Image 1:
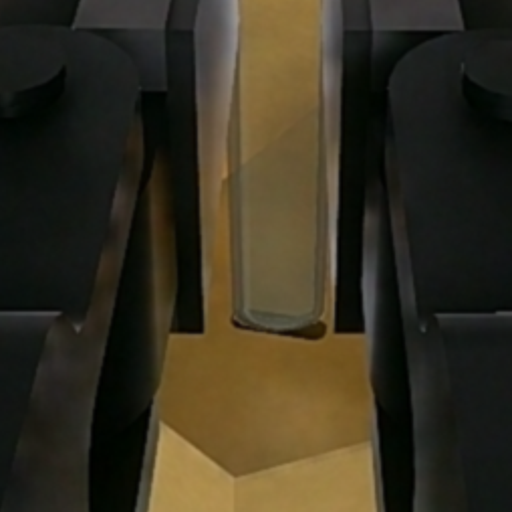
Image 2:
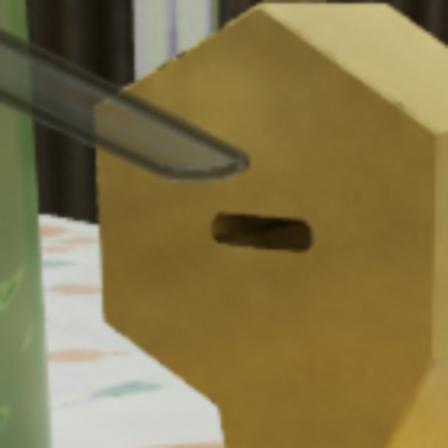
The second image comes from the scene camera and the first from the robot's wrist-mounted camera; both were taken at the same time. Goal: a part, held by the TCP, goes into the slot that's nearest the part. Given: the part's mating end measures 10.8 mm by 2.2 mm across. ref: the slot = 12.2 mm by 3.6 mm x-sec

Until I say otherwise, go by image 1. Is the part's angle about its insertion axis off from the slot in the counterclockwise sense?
Yes.
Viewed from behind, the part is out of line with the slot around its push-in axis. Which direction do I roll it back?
Clockwise
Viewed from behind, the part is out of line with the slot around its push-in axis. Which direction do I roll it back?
Clockwise
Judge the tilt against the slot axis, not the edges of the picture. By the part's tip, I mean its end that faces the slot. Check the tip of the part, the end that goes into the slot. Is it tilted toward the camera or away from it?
Away from it
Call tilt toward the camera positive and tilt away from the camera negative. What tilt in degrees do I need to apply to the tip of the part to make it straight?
+17.7°
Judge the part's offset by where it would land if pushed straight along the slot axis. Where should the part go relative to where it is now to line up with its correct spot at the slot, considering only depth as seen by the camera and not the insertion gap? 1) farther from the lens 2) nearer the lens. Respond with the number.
1
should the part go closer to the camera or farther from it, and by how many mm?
farther from the camera, 6.9 mm
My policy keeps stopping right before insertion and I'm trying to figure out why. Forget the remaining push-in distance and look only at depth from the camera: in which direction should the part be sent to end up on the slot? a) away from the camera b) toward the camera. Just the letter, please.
a
